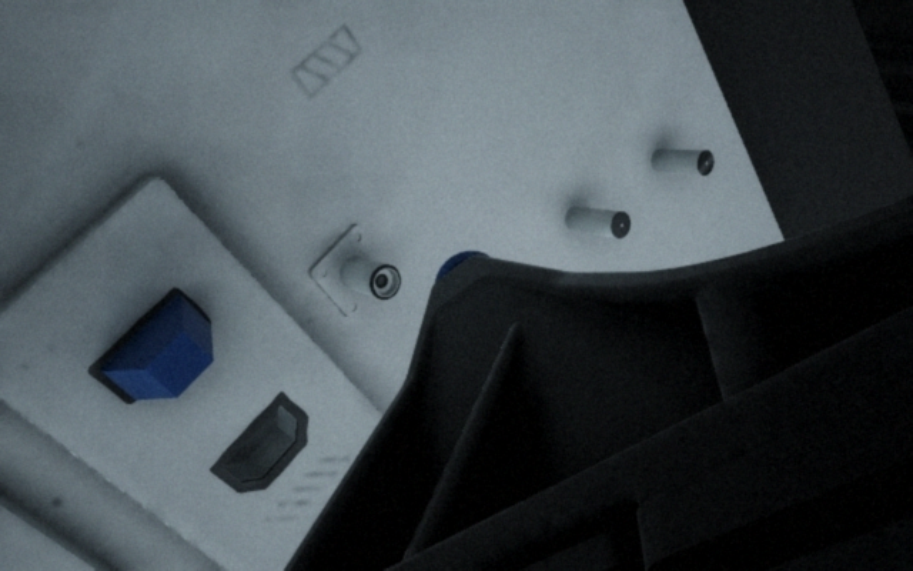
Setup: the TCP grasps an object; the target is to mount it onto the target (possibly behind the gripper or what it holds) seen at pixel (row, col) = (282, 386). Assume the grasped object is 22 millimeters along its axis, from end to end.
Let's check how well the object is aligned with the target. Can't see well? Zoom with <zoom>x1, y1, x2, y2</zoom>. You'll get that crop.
<zoom>320, 160, 540, 380</zoom>
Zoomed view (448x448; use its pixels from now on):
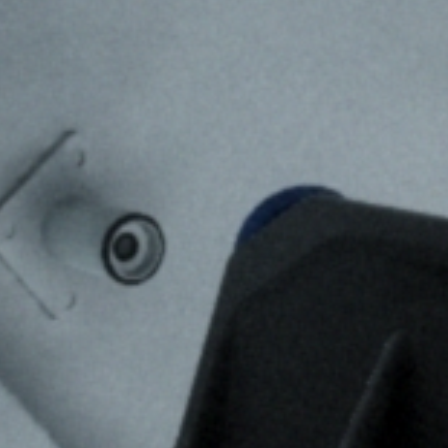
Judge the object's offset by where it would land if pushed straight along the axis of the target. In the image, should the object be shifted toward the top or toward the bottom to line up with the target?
Toward the bottom
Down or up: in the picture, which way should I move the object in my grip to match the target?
down
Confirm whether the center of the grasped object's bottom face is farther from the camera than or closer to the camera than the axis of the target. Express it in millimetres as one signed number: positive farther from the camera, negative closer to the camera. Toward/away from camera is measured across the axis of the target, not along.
0.6
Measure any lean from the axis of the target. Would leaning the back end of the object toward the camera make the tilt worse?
Yes
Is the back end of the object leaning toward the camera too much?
Yes
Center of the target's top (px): (135, 250)
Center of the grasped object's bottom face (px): (298, 249)
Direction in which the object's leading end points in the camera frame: [-0.30, -0.38, 0.87]
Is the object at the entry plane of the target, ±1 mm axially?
No
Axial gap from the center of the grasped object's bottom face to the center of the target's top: 28.5 mm
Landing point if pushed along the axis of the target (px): (152, 209)
